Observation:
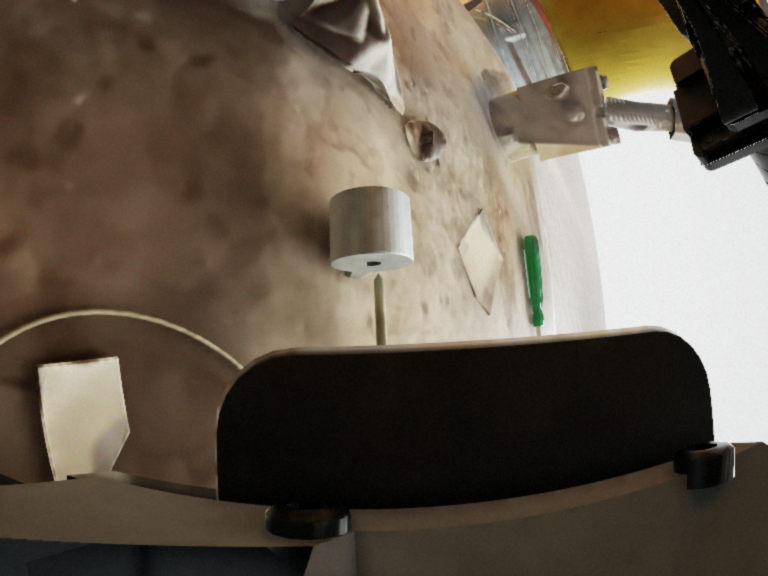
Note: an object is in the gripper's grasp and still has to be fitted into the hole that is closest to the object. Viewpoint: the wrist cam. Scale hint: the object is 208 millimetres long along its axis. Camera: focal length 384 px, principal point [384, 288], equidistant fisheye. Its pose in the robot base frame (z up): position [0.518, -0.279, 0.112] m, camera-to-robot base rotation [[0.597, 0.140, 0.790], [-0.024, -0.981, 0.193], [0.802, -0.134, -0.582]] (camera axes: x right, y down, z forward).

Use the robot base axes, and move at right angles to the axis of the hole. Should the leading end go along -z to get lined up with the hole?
yes
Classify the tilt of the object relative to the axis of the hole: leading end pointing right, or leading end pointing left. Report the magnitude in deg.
0°
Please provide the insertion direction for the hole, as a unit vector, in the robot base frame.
[-0.04, 1.00, 0.00]
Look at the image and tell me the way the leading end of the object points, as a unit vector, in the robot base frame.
[0.07, 0.99, -0.08]
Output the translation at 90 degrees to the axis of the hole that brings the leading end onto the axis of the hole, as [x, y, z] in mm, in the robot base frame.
[-1.5, -0.1, -1.7]
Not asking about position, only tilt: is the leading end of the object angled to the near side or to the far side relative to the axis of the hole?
far side
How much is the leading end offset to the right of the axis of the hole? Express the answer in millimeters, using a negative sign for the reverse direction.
+2.3
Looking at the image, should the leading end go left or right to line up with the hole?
left
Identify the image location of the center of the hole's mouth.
[371, 263]
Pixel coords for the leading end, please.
[378, 272]
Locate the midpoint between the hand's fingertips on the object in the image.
[391, 547]
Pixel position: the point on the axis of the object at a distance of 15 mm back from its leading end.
[380, 312]
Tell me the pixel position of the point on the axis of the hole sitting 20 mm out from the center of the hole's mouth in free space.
[374, 317]
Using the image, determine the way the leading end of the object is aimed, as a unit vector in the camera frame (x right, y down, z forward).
[-0.05, -0.96, 0.29]
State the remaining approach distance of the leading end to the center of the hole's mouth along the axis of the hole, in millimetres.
3.6 mm
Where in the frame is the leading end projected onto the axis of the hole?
[372, 273]
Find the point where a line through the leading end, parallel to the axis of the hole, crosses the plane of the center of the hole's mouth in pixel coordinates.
[378, 263]
